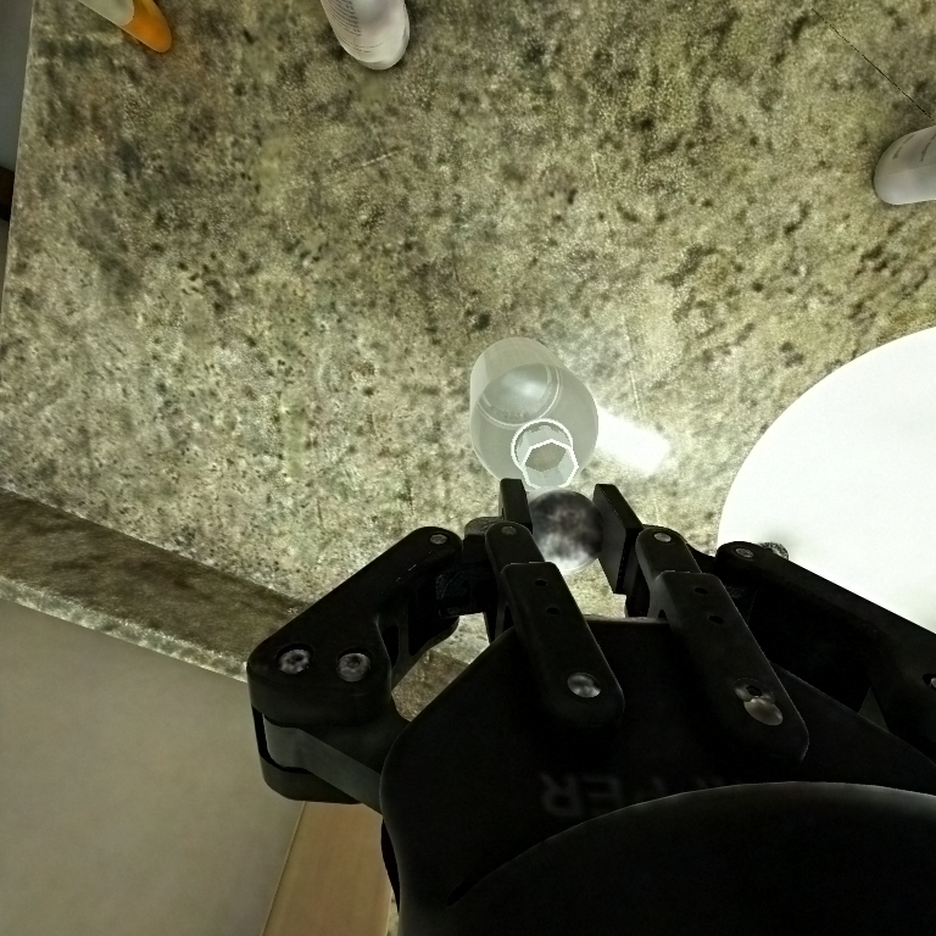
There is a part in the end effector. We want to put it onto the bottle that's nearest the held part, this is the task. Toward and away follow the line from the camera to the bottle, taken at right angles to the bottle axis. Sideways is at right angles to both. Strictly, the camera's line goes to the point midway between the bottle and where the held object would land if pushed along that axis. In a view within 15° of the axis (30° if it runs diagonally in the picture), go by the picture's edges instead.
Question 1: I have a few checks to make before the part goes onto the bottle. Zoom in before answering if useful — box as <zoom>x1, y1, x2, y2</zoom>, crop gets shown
<zoom>430, 390, 660, 620</zoom>
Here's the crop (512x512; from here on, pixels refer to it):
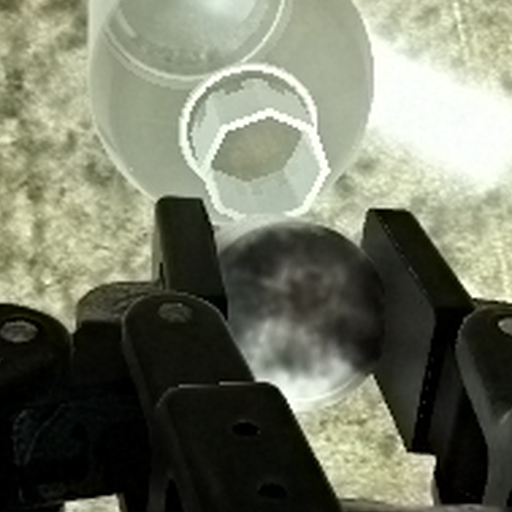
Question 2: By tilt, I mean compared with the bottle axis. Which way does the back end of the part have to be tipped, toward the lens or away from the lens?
Away from the lens
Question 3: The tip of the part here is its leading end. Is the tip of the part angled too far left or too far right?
Too far left
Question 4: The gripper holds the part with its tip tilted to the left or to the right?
The tip is tilted to the left.
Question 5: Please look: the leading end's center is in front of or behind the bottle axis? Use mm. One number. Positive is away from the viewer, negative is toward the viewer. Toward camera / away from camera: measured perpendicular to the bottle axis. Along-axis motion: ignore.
12.8
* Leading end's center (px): (269,299)
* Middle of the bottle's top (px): (264,170)
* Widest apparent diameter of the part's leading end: 173 px
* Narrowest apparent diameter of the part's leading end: 170 px
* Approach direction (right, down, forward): [0.01, -0.37, 0.93]
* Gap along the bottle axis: 22.1 mm
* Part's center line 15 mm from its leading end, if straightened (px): (284,346)
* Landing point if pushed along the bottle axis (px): (251,242)
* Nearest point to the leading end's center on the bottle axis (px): (285,220)
